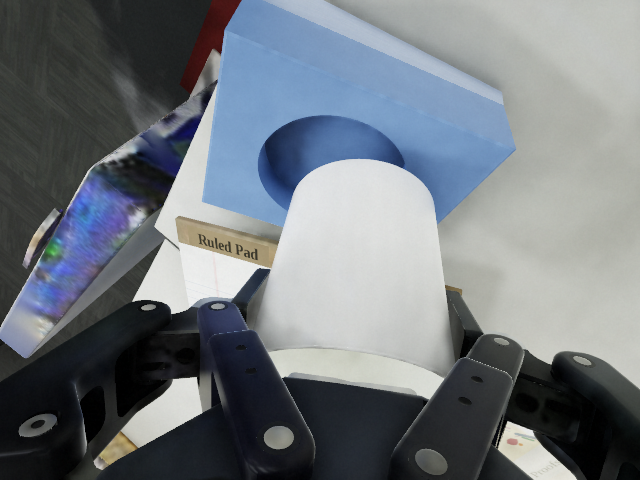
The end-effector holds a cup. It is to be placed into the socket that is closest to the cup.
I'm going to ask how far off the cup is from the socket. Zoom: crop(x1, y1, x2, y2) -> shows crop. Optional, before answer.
crop(100, 50, 480, 430)
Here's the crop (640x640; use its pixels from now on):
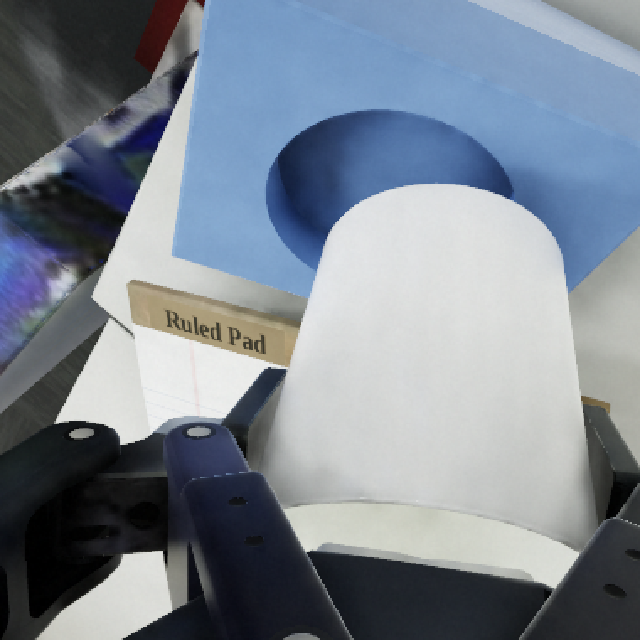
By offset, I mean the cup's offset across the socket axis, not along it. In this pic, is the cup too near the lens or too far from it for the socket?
Too far
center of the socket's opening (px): [388, 217]
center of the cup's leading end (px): [440, 272]
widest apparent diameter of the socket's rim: 252 px
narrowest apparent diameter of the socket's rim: 183 px
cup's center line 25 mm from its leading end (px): [433, 346]
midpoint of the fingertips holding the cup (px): [428, 411]
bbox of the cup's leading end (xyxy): [323, 180, 562, 339]
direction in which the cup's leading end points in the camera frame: [0.13, -0.80, 0.59]
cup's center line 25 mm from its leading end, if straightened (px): [434, 346]
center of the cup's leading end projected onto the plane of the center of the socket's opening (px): [442, 244]
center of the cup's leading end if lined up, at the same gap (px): [384, 244]
